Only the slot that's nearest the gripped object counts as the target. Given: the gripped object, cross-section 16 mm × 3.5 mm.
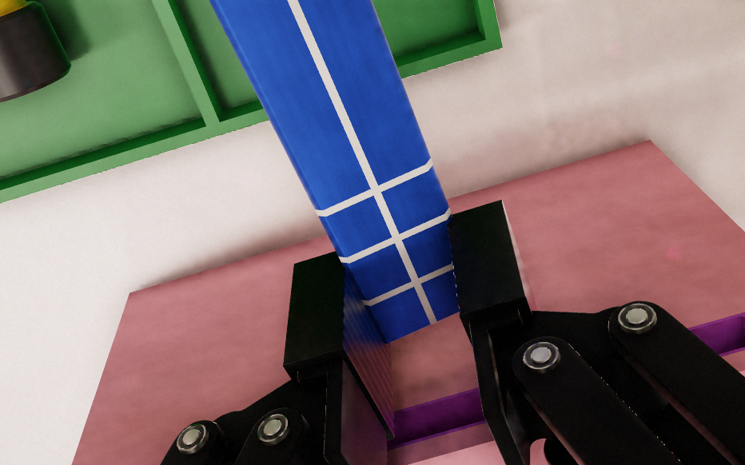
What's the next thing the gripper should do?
Swing the gripped object's rear end 5.1 degrees right and 5.0 degrees away from the camera, pivoting on its leading end. Roll it 6.4 degrees clockwise, as seen from its rear end. Move the gripped object 4 mm left and 9 mm towards the camera. Then push it straight in.

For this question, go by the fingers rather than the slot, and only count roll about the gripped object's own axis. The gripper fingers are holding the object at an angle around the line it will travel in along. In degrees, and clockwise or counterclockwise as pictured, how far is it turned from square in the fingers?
13.0 degrees, counterclockwise

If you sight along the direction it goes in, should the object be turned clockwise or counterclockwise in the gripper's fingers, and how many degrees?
Clockwise, 13.0 degrees

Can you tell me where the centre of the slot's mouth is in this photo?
[433, 418]

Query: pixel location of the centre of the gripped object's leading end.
[432, 320]

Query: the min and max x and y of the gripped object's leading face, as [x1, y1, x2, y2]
[379, 290, 486, 350]

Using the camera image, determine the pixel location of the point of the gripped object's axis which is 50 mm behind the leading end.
[292, 0]

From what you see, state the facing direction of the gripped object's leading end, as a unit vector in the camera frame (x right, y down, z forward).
[0.33, 0.74, 0.59]

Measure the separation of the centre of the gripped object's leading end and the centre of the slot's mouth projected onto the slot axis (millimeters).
10 mm

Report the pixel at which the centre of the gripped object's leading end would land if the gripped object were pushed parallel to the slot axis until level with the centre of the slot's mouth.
[448, 370]
